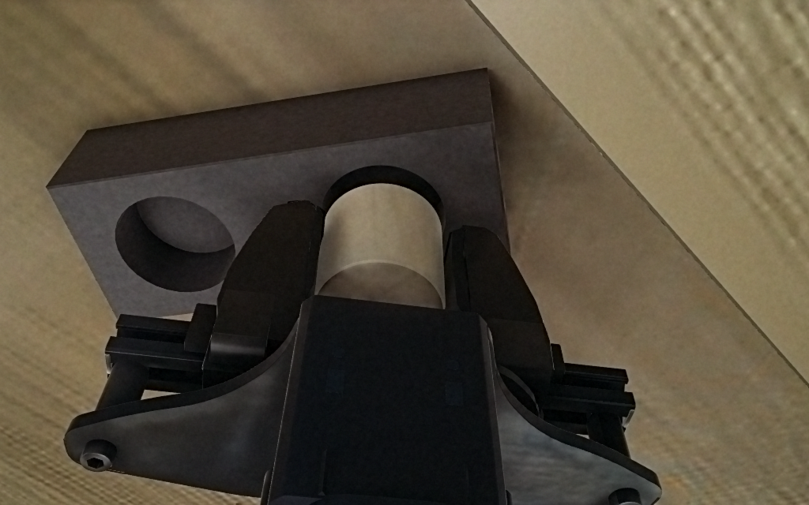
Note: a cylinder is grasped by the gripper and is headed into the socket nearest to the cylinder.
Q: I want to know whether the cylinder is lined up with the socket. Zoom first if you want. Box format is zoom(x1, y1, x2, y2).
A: zoom(240, 100, 490, 350)
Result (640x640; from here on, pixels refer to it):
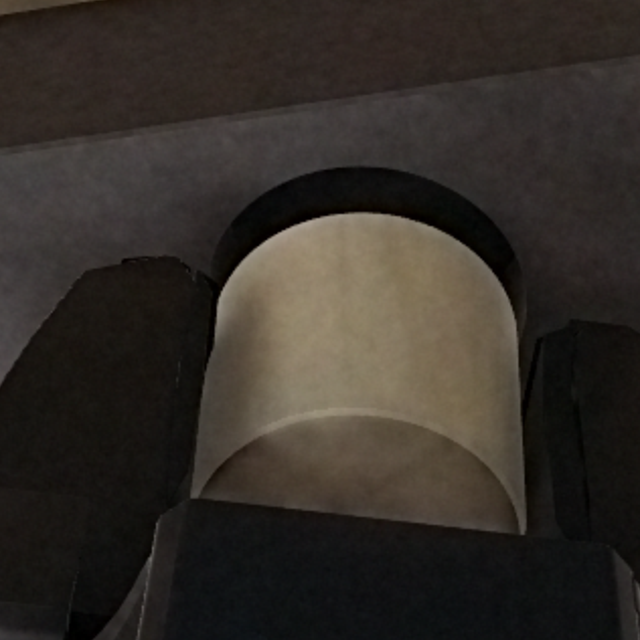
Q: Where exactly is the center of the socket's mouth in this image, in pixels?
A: (366, 304)
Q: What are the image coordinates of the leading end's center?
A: (364, 338)
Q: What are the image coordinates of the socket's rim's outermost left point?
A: (206, 287)
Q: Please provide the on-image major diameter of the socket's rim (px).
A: 320 px
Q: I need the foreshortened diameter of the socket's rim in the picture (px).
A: 261 px
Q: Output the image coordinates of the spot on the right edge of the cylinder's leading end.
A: (515, 351)
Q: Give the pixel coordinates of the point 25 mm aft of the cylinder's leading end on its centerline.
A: (356, 507)
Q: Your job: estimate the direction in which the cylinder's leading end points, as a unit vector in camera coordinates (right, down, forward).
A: [0.01, -0.61, 0.79]
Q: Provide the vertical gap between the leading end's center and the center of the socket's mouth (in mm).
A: 8.2 mm
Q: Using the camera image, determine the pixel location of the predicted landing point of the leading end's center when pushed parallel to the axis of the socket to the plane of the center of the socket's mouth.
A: (369, 290)
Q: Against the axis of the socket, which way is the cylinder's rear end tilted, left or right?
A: Right
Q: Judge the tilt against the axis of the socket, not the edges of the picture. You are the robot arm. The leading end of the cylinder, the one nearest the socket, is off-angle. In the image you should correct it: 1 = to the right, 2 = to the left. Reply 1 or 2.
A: 1
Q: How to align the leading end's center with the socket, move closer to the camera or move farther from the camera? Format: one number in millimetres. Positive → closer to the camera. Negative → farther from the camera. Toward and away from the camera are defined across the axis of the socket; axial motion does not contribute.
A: -1.7
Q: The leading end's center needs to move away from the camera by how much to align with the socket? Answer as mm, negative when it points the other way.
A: 1.7
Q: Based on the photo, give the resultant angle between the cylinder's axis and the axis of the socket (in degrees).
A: 2°
